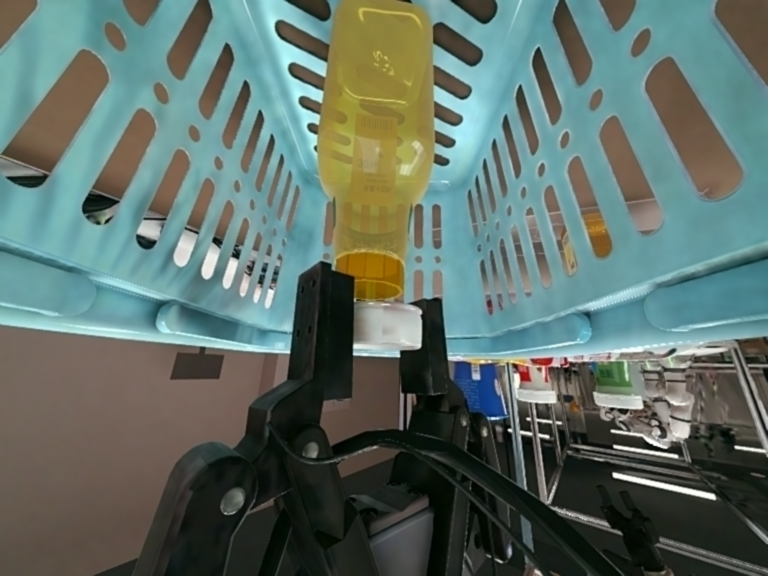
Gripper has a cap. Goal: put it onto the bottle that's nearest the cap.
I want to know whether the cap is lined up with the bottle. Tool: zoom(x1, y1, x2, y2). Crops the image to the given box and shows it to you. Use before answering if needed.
zoom(270, 210, 460, 400)
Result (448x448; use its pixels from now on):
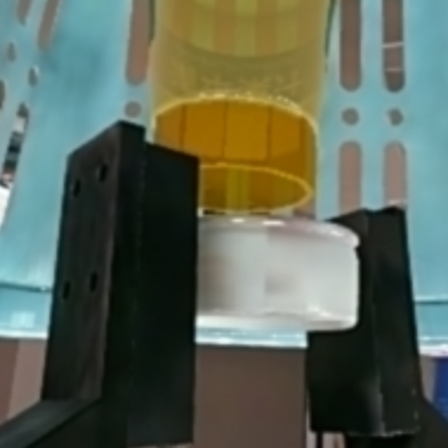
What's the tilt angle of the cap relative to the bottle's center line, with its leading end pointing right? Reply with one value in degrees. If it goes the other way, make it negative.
0
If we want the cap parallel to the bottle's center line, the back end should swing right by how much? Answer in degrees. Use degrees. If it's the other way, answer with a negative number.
0
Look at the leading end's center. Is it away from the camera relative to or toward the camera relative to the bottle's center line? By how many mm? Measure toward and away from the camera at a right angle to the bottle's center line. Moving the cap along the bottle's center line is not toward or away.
away, 3 mm
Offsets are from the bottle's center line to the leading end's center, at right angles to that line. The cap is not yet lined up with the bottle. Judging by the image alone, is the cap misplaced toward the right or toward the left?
Toward the right
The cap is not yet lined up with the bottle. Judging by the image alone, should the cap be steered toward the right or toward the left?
Toward the left
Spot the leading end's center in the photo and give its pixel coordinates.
(258,236)
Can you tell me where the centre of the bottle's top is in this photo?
(231,191)
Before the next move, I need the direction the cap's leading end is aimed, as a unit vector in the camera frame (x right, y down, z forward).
[0.03, -0.96, 0.29]
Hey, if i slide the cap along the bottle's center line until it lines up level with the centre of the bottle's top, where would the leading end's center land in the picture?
(260,196)
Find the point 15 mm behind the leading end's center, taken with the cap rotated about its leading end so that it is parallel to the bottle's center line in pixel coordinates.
(255,313)
